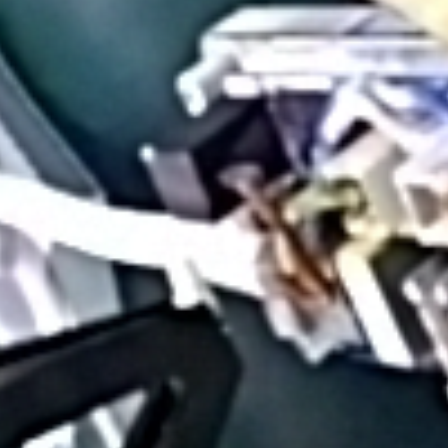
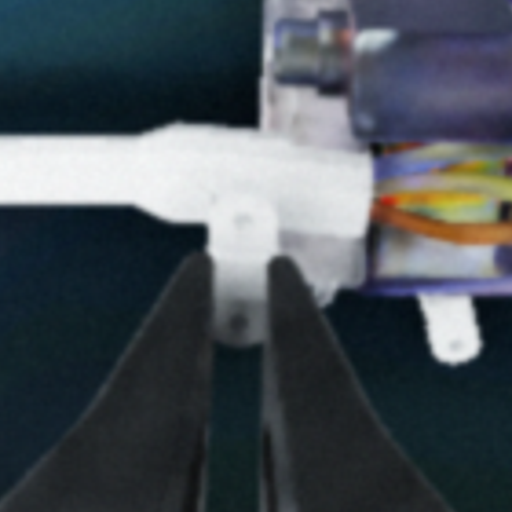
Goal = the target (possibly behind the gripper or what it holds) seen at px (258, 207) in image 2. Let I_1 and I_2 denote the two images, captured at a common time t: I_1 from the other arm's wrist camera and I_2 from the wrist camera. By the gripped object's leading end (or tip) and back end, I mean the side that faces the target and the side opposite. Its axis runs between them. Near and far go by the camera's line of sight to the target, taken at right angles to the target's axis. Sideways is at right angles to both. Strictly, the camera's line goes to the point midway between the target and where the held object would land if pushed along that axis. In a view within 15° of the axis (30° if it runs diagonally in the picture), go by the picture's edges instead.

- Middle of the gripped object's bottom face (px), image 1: (206, 302)
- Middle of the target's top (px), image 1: (219, 271)
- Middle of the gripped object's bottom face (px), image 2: (241, 255)
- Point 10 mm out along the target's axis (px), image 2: (257, 263)
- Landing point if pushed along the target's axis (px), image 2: (242, 230)
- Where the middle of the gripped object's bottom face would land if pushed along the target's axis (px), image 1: (223, 288)
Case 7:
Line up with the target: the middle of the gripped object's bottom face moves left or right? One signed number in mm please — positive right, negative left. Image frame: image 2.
2
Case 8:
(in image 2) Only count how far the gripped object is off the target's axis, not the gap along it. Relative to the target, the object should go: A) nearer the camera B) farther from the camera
A
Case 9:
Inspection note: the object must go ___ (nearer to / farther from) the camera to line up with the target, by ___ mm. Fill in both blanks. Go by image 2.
Nearer to, 3 mm
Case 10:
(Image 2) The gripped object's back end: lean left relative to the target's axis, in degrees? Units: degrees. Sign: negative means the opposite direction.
0
